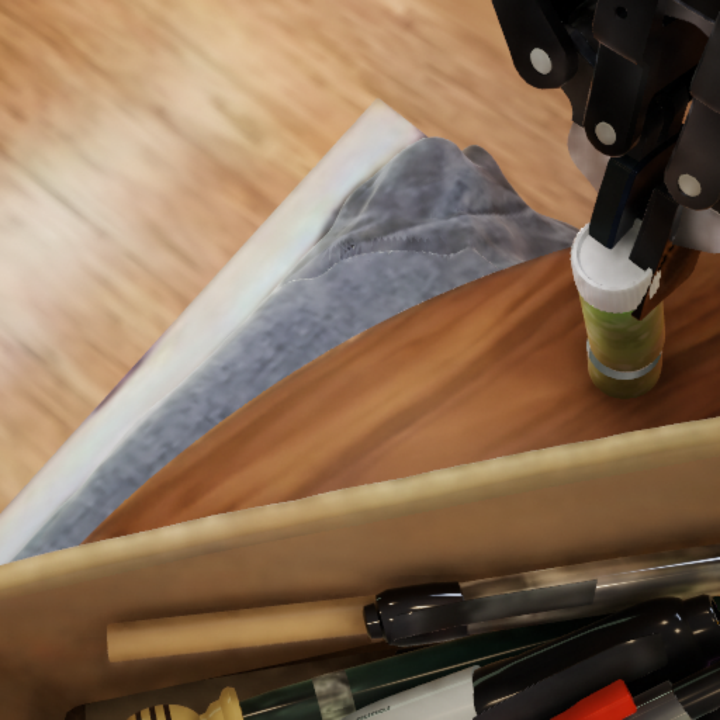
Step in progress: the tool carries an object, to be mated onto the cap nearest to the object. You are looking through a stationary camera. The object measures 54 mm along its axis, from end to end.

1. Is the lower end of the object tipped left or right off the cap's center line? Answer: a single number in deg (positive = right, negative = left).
2.2
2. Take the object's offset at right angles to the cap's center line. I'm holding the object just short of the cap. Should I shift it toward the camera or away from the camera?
I should shift it toward the camera.
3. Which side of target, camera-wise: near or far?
Far.
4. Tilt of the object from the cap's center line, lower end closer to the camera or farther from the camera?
Farther
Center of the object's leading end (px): (627, 342)
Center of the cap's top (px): (624, 353)
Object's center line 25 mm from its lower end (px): (623, 304)
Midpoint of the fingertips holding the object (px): (632, 274)
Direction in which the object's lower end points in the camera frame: [0.20, 0.34, 0.92]
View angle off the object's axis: 20.8°
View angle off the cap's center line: 23.5°
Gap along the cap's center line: 3 mm
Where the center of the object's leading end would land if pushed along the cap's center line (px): (627, 348)
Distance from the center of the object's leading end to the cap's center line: 2 mm
